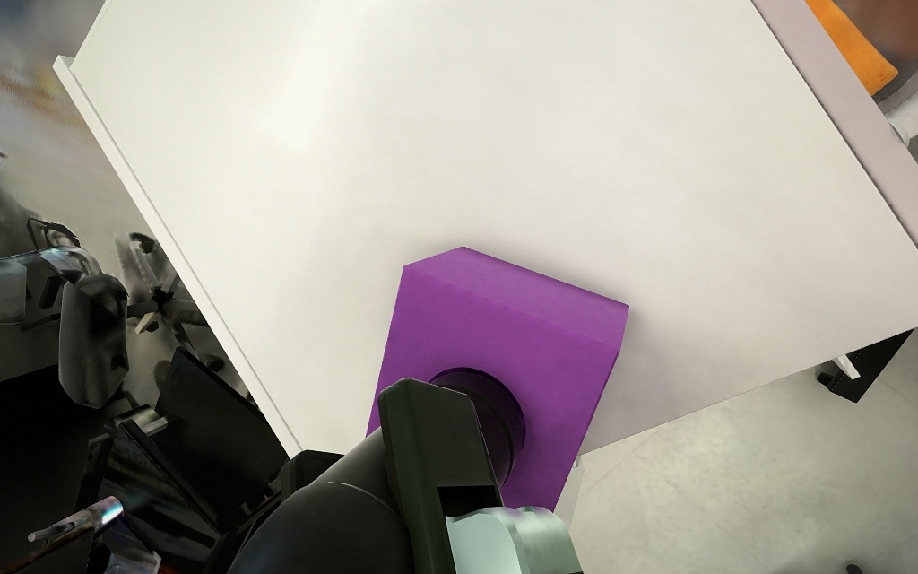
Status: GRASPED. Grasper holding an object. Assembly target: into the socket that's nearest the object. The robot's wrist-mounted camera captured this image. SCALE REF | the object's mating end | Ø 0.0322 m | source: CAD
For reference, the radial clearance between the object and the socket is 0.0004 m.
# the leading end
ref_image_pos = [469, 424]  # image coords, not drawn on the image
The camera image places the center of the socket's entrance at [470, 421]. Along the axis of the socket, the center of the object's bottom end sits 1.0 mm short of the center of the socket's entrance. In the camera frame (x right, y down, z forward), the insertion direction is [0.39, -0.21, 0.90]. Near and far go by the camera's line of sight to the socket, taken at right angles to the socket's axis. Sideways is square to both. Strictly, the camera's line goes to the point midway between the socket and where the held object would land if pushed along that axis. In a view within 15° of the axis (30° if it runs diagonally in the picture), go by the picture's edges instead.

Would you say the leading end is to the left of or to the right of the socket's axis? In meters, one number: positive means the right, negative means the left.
0.0003

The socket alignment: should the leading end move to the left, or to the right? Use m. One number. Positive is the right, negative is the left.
-0.0003

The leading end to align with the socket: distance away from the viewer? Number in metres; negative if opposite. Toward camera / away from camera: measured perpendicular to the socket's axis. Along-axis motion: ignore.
-0.0001

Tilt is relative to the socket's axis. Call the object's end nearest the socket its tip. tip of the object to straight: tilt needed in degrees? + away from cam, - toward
-3.3°
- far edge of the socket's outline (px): [442, 457]
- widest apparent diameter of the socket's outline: 117 px
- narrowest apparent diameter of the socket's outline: 95 px
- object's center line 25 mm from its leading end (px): [432, 470]
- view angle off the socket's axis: 35.9°
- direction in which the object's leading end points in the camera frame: [0.37, -0.15, 0.92]
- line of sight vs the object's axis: 32.9°
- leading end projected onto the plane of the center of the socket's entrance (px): [470, 422]
